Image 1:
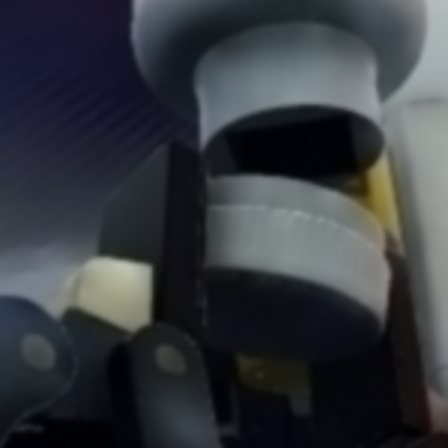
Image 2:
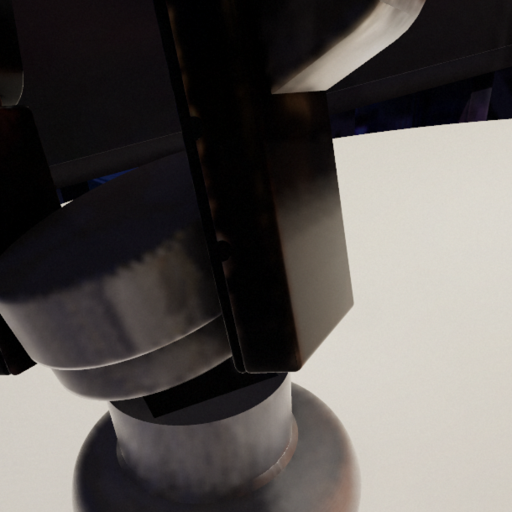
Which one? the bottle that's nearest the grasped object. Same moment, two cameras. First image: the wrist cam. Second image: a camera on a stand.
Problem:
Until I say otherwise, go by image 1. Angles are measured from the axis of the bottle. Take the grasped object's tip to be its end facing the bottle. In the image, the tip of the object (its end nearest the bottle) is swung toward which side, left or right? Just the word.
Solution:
right

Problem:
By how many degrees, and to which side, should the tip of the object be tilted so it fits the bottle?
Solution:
13° to the left

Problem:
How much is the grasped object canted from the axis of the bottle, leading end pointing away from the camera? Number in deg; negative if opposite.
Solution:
3

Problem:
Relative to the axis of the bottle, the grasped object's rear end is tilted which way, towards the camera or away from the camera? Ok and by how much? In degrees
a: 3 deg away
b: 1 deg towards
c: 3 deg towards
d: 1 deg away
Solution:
c

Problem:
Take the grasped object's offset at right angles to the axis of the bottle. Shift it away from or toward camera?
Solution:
Toward

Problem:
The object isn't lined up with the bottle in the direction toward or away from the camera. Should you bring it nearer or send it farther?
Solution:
Nearer

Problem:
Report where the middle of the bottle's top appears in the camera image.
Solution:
[293, 154]

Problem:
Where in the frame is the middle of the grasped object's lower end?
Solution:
[278, 231]

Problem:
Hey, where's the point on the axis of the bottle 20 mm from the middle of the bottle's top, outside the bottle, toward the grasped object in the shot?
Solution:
[305, 259]

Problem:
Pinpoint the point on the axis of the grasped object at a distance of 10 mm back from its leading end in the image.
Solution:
[269, 283]

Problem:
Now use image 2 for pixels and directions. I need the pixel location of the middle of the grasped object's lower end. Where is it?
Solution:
[165, 317]

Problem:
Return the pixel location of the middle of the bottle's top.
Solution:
[193, 363]

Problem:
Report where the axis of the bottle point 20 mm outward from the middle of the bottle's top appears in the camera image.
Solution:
[175, 251]

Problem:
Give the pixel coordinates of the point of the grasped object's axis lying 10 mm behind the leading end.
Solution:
[136, 258]

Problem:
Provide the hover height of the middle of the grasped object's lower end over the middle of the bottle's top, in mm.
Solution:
12.4

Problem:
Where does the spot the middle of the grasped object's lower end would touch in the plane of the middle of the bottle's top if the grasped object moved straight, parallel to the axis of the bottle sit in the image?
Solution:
[177, 383]

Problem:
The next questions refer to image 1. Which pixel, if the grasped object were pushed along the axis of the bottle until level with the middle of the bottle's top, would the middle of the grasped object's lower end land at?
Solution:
[272, 168]

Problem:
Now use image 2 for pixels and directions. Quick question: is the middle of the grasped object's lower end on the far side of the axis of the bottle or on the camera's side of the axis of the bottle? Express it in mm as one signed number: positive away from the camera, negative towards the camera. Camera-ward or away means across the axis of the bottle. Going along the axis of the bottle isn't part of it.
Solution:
-5.0

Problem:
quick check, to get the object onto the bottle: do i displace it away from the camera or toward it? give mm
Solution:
away from the camera, 5.0 mm

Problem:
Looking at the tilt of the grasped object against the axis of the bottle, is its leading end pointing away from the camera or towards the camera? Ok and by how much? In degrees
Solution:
1 deg towards
